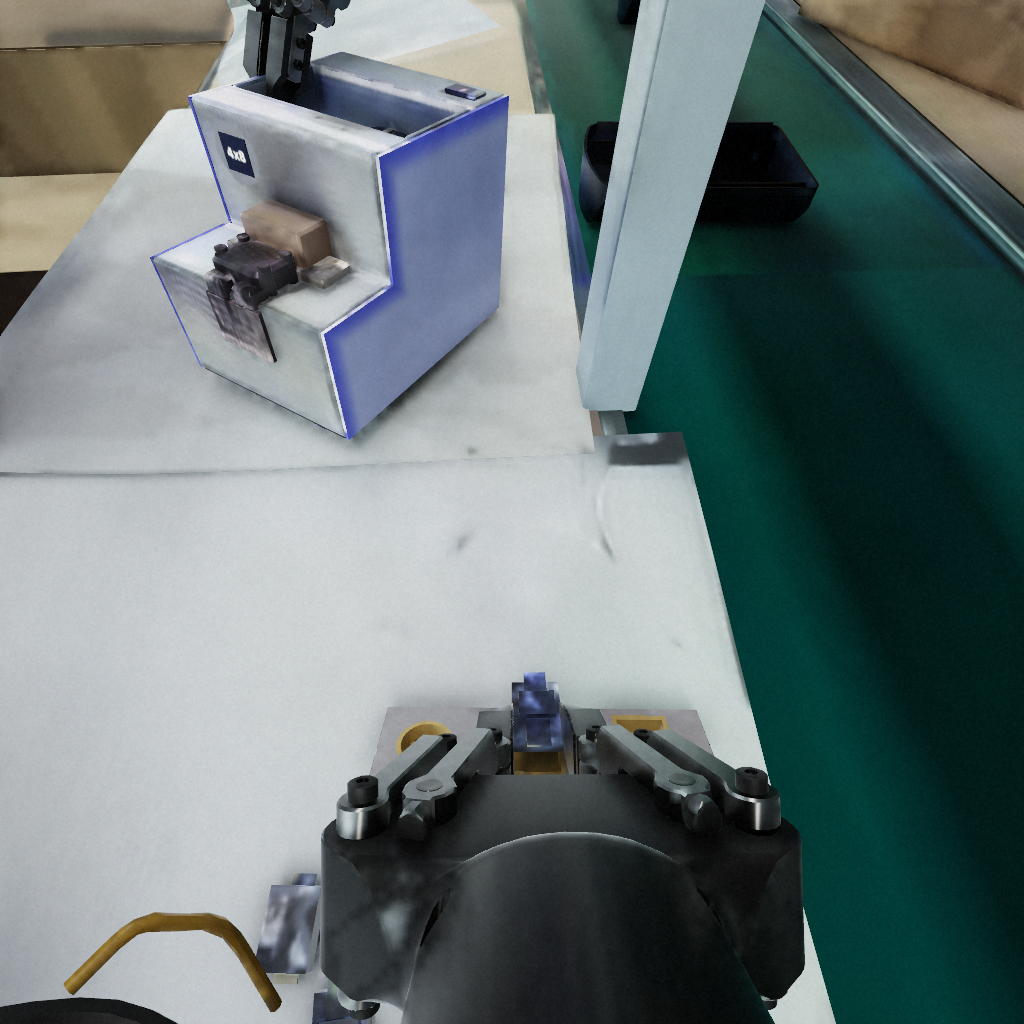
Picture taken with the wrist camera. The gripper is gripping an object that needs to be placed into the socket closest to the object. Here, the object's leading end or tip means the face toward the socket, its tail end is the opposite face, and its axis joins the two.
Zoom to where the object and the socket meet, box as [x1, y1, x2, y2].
[460, 660, 600, 800]
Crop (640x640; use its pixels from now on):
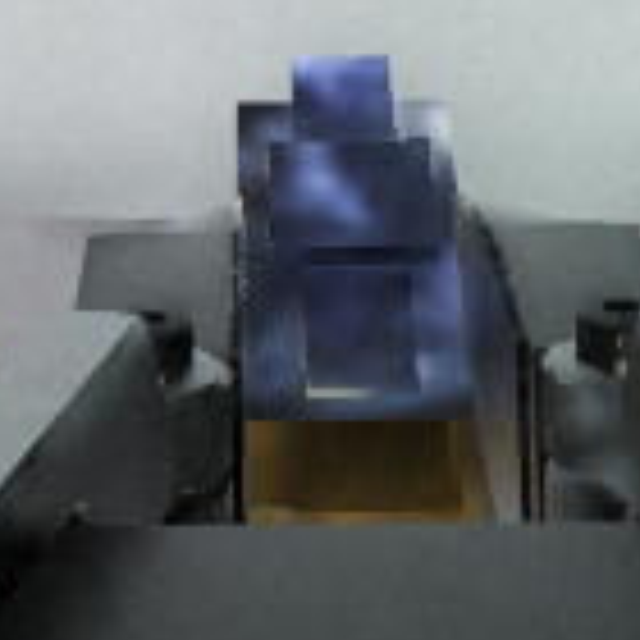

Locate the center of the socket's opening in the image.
(343, 383)

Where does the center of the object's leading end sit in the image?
(346, 287)

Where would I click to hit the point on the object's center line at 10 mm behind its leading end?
(350, 211)

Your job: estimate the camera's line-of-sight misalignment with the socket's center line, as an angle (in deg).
41

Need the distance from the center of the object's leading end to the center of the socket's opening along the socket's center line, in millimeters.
14

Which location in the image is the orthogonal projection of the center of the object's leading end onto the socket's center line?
(346, 266)

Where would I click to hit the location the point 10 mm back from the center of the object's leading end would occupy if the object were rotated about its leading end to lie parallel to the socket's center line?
(349, 201)

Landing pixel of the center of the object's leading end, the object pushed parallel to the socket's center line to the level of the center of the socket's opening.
(342, 404)

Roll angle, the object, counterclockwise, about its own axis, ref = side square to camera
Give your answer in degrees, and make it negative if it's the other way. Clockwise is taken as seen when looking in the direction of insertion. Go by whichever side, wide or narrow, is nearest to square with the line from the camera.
+6

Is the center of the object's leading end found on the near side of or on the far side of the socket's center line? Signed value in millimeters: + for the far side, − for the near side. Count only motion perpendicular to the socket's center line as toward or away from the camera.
-2

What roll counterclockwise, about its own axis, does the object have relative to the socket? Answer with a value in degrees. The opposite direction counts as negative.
+2

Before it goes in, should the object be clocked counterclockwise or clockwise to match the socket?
clockwise

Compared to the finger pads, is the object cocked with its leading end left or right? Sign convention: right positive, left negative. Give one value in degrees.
-2

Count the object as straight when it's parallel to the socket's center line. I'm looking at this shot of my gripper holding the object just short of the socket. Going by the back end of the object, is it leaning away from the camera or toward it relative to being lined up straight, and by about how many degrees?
Toward the camera, 6°

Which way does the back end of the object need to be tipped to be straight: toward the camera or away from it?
The back end needs to be tipped away from the camera.
